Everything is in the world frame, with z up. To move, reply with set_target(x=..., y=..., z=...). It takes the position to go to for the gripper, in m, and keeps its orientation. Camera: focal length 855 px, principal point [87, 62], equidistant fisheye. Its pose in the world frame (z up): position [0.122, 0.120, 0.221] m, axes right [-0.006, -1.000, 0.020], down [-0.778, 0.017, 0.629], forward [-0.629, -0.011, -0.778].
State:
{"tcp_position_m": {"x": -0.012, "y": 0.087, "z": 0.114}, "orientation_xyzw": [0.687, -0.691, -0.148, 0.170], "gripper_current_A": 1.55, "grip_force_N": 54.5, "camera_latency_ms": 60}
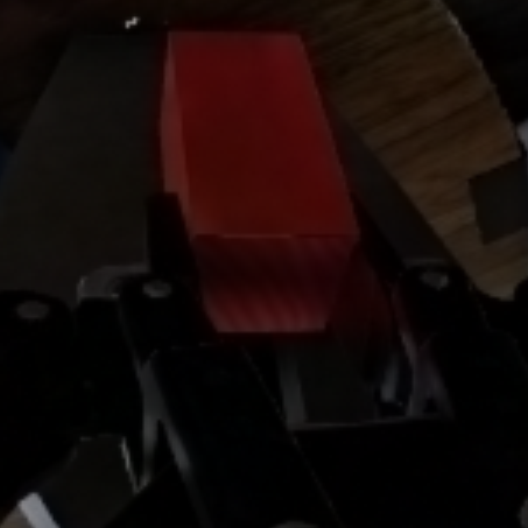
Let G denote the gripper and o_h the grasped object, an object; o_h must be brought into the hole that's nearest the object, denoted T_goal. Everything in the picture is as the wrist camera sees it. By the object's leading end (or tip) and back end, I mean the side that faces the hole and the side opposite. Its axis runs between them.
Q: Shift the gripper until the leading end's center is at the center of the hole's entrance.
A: set_target(x=-0.039, y=0.088, z=0.119)
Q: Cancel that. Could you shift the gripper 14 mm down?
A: set_target(x=-0.012, y=0.087, z=0.100)
